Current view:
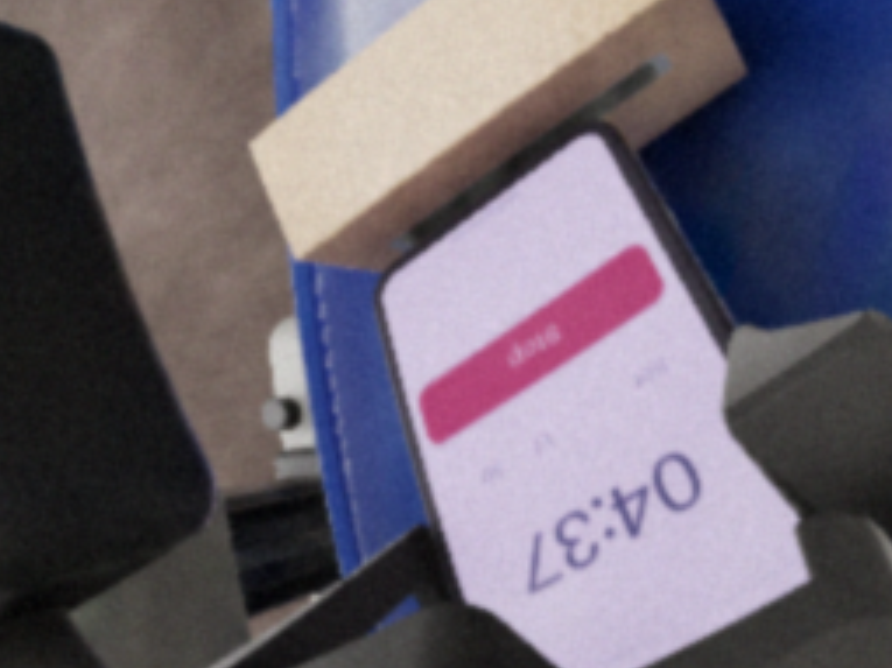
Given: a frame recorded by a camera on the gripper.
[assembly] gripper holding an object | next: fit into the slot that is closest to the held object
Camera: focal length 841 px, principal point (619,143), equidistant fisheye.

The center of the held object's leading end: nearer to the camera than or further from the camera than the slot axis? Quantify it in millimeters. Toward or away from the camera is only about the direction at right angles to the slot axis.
Can't tell exactly from this view: somewhere between 10.0 mm nearer and 1.0 mm further. I'd look again from closer, or from another side.
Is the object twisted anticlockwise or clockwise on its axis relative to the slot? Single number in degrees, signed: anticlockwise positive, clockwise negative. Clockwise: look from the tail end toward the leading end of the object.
0
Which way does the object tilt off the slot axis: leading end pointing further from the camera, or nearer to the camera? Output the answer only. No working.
further
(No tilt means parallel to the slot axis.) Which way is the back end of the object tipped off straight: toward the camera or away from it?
The back end is tipped toward the camera.
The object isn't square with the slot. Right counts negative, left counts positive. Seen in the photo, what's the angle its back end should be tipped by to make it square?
-5°
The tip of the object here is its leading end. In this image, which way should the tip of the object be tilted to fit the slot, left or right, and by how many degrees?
Left, 5 degrees
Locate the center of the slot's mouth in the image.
(526,158)
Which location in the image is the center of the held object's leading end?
(486,202)
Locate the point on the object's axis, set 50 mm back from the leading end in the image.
(546,357)
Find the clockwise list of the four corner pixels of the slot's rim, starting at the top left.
(395,240), (649,59), (661,74), (419,245)
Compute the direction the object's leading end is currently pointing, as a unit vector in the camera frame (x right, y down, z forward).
[-0.36, -0.63, 0.69]
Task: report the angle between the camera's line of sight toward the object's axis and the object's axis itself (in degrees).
46°
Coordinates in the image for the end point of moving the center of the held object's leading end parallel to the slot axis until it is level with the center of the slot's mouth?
(474,180)
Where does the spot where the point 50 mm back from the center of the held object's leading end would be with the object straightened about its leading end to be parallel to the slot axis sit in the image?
(583,373)
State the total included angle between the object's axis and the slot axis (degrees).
25°
